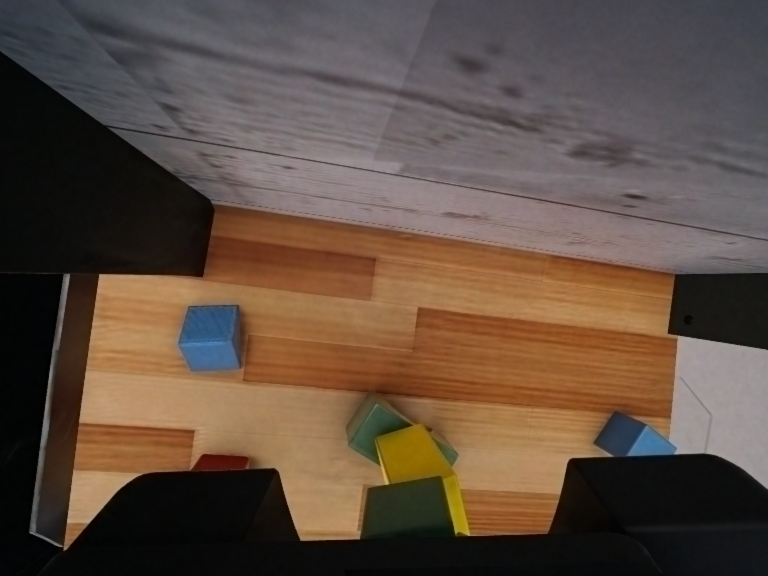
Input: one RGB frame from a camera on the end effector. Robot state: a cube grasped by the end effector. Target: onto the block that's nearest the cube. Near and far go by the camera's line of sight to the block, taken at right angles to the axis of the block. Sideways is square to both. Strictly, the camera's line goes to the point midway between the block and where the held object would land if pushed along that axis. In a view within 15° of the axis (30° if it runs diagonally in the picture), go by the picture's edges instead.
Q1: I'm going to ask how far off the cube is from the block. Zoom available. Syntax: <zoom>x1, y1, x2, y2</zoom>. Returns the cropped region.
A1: <zoom>250, 306, 520, 576</zoom>
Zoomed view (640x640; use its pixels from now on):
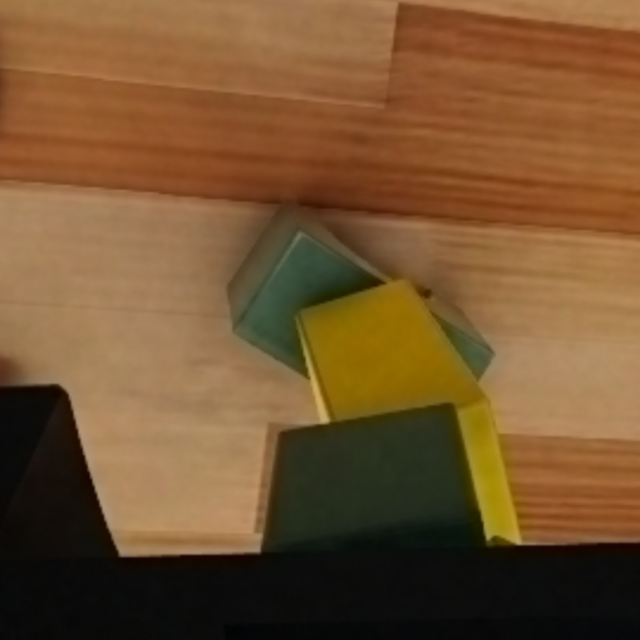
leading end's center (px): [381, 501]
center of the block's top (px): [433, 498]
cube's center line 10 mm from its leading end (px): [384, 542]
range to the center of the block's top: 19.1 cm
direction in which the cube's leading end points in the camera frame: [0.03, -0.02, 1.00]
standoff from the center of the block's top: 14.4 mm
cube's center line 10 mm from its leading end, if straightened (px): [395, 541]
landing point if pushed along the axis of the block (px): [363, 451]
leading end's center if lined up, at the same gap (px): [457, 551]
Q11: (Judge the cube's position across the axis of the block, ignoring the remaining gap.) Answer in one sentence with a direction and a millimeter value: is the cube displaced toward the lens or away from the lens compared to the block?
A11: It is displaced 13.5 mm toward the lens.
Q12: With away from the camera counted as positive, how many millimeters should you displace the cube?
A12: 13.5 mm
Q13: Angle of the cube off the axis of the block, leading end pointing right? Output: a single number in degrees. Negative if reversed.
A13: +10
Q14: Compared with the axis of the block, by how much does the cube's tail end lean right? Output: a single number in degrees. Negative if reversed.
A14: -10
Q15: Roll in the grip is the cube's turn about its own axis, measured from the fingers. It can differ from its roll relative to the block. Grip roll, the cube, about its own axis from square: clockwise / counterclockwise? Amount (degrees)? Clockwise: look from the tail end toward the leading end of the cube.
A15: counterclockwise, 8°
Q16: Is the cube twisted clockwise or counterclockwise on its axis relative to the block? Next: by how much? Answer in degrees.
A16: clockwise, 3°
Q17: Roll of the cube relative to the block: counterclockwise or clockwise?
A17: clockwise
